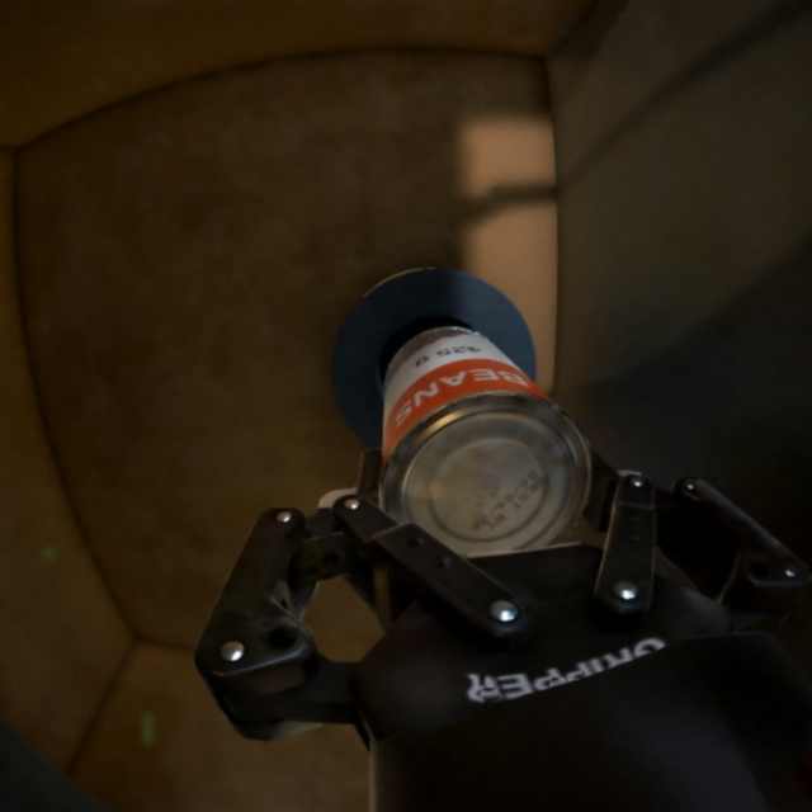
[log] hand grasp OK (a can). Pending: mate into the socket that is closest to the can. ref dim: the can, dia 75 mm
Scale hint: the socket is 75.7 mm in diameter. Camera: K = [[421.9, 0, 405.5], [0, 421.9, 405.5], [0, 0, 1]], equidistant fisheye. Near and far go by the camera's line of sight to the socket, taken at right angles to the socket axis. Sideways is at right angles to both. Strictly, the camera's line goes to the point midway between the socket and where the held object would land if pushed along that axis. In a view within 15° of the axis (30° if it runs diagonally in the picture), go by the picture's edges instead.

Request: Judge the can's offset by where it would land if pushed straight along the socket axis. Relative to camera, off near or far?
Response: Far

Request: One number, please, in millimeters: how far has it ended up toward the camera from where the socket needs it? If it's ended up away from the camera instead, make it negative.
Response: -4 mm

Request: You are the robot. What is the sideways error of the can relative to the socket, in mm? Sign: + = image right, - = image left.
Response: +3 mm

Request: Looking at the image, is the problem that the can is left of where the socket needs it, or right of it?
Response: It's right of it.

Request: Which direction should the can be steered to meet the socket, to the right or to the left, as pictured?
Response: It should be steered to the left.
